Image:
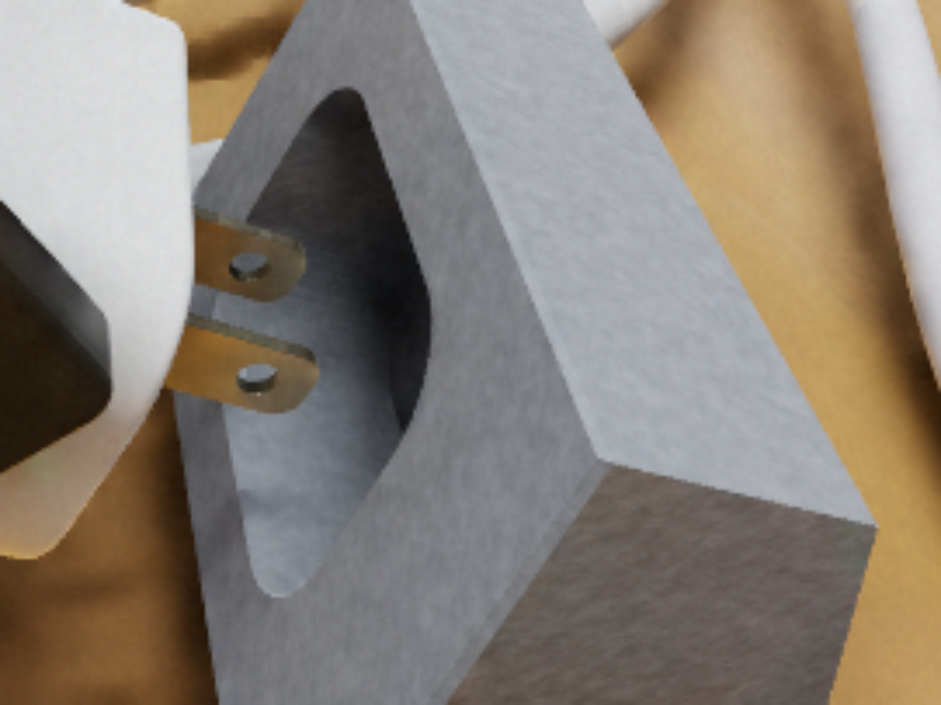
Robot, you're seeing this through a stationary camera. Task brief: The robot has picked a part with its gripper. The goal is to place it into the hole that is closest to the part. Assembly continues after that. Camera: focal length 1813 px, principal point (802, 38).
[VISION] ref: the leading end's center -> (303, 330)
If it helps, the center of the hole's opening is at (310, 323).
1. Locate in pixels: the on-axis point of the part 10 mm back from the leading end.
(185, 295)

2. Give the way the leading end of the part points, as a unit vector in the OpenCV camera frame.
[0.76, 0.36, 0.54]

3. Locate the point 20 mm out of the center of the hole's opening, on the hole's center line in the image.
(64, 258)

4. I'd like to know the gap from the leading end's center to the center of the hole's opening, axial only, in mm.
0.4

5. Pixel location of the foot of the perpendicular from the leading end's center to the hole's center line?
(305, 321)

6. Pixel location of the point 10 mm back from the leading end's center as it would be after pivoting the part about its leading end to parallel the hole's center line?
(184, 299)

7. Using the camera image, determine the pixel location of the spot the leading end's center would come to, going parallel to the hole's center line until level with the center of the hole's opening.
(308, 331)

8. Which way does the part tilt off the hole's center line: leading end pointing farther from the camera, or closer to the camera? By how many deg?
1.2° closer

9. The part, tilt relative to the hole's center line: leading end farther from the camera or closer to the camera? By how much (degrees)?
1.2° closer

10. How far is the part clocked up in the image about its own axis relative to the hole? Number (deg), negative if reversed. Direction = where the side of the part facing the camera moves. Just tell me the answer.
-5.7

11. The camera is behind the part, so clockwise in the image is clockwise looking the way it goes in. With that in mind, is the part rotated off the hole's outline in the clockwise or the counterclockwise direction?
It's rotated off in the clockwise direction.

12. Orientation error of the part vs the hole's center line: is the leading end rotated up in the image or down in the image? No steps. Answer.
Down

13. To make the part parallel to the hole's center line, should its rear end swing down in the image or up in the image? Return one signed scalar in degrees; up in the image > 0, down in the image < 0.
-1.8

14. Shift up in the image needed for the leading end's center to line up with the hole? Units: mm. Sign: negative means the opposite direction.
+0.7

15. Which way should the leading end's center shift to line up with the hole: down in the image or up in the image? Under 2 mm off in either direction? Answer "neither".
neither

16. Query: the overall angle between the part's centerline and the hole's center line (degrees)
2.2
